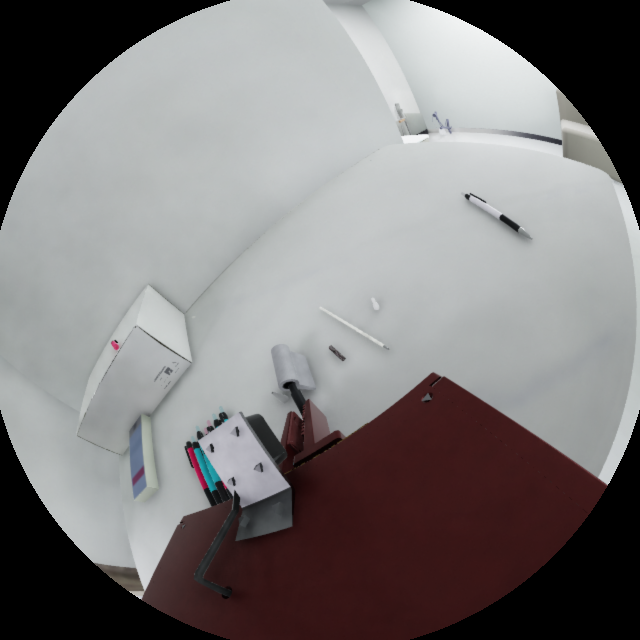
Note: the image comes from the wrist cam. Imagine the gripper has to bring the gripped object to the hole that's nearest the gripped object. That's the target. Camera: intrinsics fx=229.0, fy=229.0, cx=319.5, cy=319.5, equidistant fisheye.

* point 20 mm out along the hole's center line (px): (294, 404)
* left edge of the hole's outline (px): (283, 386)
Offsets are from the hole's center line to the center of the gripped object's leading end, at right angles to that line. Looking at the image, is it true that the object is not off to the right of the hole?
No
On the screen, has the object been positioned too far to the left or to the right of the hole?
It has been positioned too far to the right.
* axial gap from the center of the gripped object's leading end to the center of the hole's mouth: 1.3 mm
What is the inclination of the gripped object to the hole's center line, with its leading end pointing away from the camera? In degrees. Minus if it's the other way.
1
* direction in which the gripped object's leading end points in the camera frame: [-0.47, -0.57, 0.67]
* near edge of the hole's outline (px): (288, 382)
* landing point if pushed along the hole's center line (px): (291, 384)
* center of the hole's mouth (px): (289, 385)
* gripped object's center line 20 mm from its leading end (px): (301, 403)
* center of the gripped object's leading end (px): (291, 385)
